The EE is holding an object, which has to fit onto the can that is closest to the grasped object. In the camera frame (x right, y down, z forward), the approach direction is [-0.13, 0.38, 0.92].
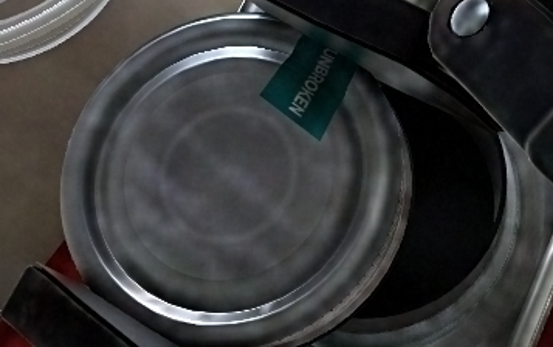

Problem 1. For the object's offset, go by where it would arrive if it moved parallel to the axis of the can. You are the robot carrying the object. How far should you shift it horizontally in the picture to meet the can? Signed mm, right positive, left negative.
+15.0 mm
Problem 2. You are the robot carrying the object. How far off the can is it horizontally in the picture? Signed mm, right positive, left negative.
-15.0 mm
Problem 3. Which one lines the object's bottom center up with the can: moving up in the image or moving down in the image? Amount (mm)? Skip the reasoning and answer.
up, 3.9 mm
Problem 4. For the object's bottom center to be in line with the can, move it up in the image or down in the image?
up
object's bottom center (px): (254,194)
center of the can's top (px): (370,179)
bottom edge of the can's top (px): (361,320)
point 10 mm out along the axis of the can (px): (369,160)
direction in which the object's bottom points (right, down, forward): [0.05, 0.33, 0.94]
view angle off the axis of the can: 15°
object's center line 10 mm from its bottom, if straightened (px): (248,174)
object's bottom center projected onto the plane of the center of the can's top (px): (257,204)
